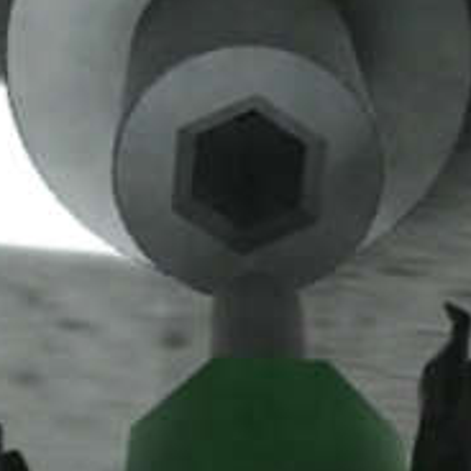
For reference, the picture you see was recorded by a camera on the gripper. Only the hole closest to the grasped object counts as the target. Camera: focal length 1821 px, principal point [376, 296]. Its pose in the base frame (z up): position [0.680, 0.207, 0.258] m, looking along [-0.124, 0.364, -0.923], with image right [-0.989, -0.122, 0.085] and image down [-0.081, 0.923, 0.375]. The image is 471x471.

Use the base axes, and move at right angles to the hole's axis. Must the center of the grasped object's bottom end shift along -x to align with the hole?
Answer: no
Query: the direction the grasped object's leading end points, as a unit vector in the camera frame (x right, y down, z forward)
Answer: [-0.08, -0.37, 0.93]
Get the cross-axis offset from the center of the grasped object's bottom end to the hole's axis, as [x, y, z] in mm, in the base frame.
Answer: [0.8, -4.9, 0.0]
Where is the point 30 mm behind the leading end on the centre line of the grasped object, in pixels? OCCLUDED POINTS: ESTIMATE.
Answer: [263, 463]
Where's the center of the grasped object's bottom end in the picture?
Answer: [256, 283]
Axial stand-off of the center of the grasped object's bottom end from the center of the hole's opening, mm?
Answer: 11.0 mm
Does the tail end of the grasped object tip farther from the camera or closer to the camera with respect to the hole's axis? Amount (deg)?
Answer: 0°
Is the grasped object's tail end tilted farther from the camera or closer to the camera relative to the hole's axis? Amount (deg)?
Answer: 0°
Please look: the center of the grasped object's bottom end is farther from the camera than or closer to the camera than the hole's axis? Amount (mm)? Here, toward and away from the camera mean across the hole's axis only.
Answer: farther, 5.0 mm
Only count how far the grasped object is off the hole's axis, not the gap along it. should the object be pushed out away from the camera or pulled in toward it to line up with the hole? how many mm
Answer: pulled in toward the camera, 5.0 mm
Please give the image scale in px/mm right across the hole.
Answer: 12.4
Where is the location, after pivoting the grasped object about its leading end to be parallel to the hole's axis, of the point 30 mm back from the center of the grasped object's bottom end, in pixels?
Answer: [268, 465]
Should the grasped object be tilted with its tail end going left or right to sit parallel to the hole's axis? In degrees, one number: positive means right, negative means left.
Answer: +1
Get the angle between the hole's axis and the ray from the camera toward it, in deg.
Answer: 18°
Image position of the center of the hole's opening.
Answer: [249, 176]
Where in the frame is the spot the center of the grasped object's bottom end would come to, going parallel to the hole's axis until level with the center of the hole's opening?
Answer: [253, 234]
